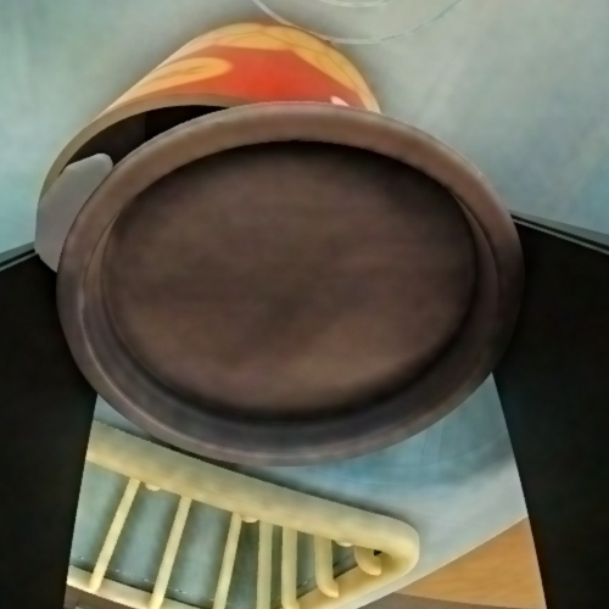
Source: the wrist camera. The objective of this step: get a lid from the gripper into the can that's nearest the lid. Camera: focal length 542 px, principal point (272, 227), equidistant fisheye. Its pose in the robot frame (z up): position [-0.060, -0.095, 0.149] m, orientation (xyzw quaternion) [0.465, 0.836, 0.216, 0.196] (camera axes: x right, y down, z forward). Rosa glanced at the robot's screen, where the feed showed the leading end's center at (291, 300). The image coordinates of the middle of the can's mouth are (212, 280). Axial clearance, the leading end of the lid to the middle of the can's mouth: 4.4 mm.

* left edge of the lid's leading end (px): (98, 267)
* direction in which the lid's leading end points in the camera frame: [-0.02, -0.54, 0.84]
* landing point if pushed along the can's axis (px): (294, 281)
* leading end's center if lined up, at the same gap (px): (205, 298)
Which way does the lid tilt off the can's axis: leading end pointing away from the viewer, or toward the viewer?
away
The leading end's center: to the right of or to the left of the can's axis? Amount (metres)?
right, 0.0126 m
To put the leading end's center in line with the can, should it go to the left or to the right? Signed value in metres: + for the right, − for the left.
-0.0126
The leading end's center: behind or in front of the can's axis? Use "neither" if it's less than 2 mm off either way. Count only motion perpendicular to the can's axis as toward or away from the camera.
in front
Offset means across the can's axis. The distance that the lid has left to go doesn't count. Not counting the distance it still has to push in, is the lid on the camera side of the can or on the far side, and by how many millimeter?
On the camera side, 3.8 mm.
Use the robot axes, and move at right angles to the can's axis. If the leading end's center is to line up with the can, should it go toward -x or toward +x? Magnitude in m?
+x, 0.0074 m
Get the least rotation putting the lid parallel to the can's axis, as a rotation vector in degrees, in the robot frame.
[7, 5, 0]
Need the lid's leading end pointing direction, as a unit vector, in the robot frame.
[0.08, -0.12, -0.99]
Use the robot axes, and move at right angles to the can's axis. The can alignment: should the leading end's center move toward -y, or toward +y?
-y
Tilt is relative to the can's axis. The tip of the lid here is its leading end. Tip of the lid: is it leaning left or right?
Left.
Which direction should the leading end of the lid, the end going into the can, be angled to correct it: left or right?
right
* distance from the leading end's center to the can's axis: 0.0131 m
